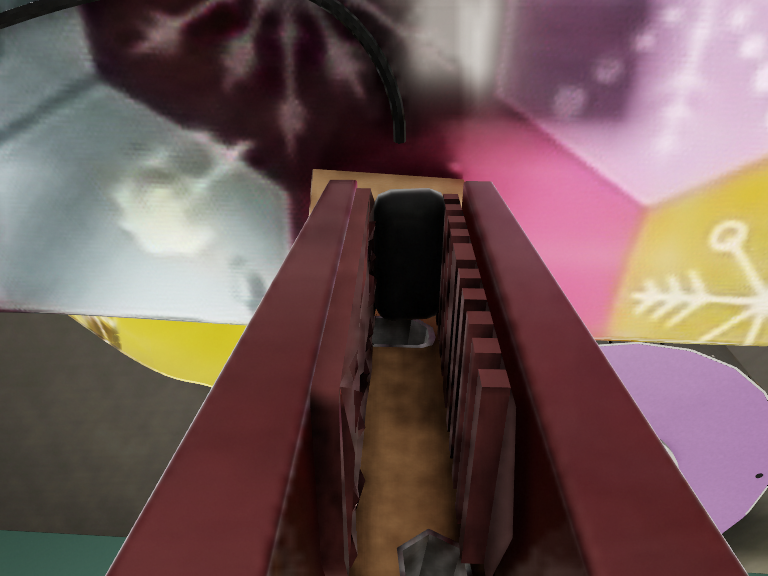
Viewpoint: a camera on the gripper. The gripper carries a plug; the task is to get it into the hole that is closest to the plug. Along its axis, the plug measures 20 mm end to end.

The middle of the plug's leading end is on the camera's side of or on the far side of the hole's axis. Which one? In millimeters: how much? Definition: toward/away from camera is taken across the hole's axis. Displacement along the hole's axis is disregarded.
0 mm

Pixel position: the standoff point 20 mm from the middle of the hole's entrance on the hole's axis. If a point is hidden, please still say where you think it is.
(410, 211)

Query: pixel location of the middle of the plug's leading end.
(407, 314)

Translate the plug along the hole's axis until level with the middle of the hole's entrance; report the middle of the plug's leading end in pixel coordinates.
(404, 331)

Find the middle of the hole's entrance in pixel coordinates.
(393, 331)

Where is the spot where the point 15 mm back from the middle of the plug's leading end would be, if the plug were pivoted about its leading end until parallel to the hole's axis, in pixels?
(421, 224)

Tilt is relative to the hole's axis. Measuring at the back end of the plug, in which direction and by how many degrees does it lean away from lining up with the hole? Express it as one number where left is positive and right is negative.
+6°
